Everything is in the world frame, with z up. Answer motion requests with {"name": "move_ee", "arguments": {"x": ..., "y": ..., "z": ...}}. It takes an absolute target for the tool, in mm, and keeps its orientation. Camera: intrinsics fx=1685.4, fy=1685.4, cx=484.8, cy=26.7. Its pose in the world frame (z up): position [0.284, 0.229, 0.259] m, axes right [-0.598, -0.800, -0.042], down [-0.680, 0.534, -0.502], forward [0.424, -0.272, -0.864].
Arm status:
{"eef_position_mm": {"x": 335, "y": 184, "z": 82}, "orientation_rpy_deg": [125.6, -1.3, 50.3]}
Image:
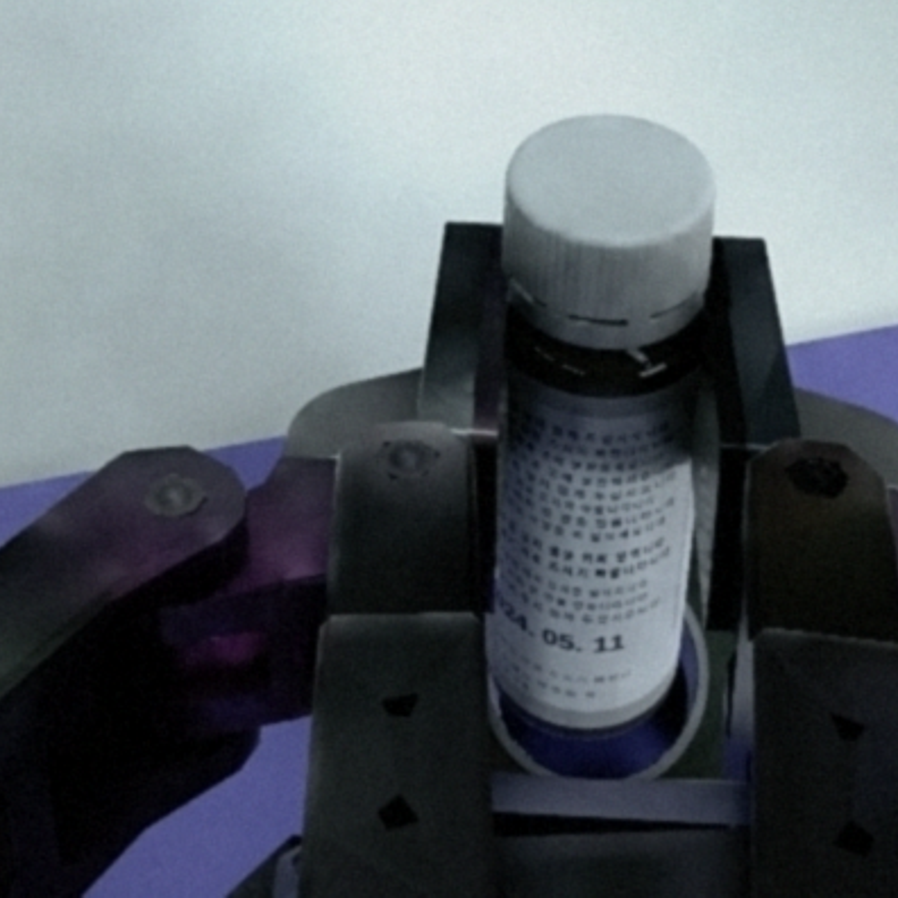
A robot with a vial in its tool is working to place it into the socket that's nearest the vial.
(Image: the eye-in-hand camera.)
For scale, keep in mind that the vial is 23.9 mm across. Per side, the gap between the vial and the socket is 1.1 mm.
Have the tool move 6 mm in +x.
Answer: {"name": "move_ee", "arguments": {"x": 341, "y": 184, "z": 82}}
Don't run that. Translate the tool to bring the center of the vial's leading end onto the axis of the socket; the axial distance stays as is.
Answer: {"name": "move_ee", "arguments": {"x": 334, "y": 182, "z": 82}}
